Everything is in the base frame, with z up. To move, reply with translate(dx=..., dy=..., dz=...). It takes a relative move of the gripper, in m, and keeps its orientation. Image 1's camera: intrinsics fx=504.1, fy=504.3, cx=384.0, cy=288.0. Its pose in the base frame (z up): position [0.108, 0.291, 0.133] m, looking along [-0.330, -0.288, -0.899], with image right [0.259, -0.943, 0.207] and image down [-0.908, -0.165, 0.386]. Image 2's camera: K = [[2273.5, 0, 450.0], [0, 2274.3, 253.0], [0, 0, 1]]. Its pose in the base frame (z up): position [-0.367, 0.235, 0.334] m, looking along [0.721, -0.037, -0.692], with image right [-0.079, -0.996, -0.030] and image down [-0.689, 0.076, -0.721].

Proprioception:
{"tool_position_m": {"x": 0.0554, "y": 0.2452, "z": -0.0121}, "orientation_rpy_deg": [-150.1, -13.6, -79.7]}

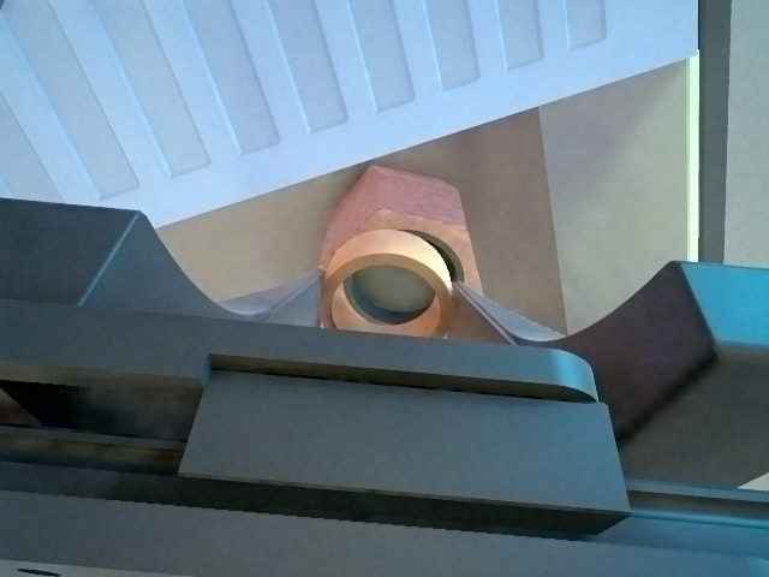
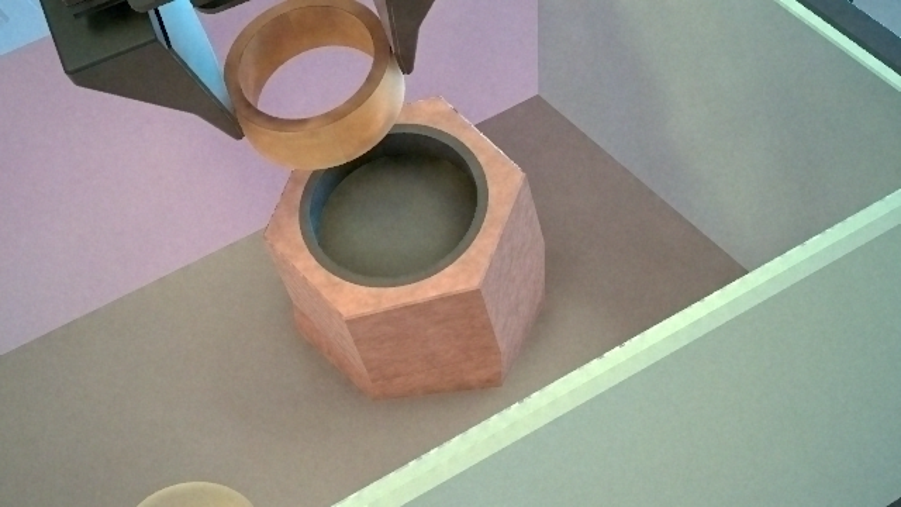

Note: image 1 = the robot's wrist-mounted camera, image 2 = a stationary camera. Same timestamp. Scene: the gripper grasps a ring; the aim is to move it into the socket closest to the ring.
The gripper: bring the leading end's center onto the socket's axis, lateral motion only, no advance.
translate(dx=-0.0147, dy=-0.0107, dz=-0.0020)
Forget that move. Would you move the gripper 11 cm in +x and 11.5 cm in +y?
translate(dx=0.1100, dy=0.1150, dz=0.0000)
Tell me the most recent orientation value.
[-150.1, -13.6, -79.7]
